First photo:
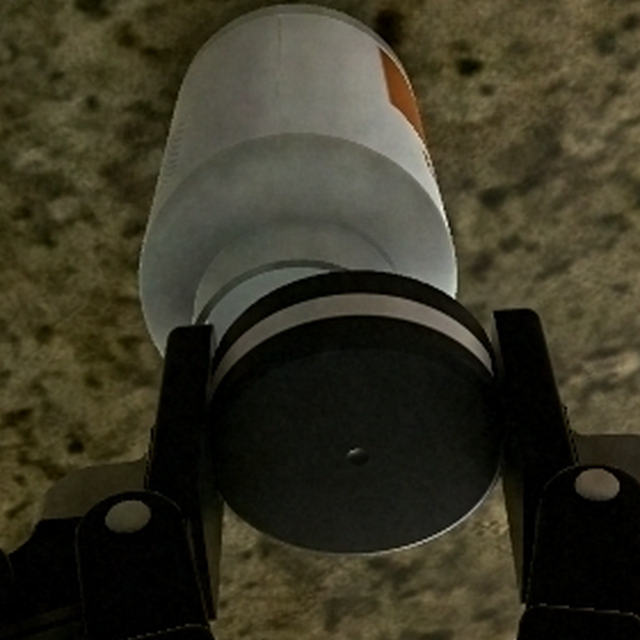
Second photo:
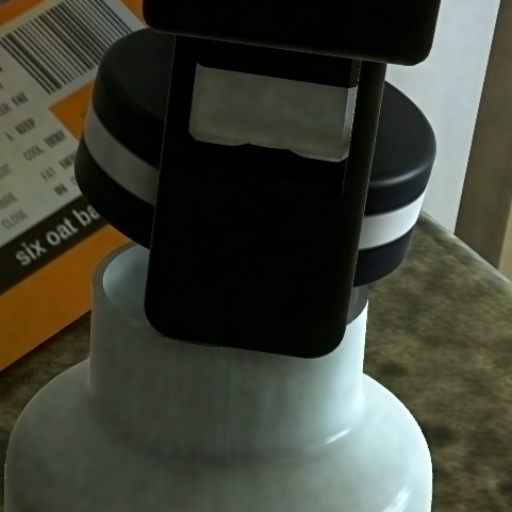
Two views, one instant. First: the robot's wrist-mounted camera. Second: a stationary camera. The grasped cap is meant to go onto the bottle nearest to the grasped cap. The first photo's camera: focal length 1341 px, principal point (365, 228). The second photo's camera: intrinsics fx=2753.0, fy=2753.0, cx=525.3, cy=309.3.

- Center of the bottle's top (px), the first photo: (299, 359)
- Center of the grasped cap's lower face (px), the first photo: (353, 382)
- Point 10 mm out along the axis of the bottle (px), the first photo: (300, 396)
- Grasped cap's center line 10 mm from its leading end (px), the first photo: (356, 433)
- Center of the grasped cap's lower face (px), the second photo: (242, 206)
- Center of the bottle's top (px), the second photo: (231, 285)
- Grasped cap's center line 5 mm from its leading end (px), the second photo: (252, 168)
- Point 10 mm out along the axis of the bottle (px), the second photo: (235, 205)
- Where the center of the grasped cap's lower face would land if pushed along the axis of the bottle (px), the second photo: (239, 257)
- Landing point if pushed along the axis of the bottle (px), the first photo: (351, 358)
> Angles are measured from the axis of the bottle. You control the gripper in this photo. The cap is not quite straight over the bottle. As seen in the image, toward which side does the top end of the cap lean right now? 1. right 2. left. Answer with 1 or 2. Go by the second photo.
1
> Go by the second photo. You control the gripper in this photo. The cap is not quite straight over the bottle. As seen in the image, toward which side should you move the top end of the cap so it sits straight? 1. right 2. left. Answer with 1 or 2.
2
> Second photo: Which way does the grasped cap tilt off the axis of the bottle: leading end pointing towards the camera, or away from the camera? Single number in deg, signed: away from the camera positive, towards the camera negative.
1
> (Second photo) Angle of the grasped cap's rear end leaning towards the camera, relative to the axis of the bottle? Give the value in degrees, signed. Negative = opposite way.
1
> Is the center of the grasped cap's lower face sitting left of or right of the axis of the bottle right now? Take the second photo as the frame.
Right
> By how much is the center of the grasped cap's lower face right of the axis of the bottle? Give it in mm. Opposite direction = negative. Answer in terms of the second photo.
0.8
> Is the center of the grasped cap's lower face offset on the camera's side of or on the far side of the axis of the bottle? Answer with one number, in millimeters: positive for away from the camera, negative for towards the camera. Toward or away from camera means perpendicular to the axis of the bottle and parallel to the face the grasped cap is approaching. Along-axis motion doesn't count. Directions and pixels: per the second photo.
7.4
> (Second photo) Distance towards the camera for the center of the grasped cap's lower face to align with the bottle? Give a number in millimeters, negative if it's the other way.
7.4
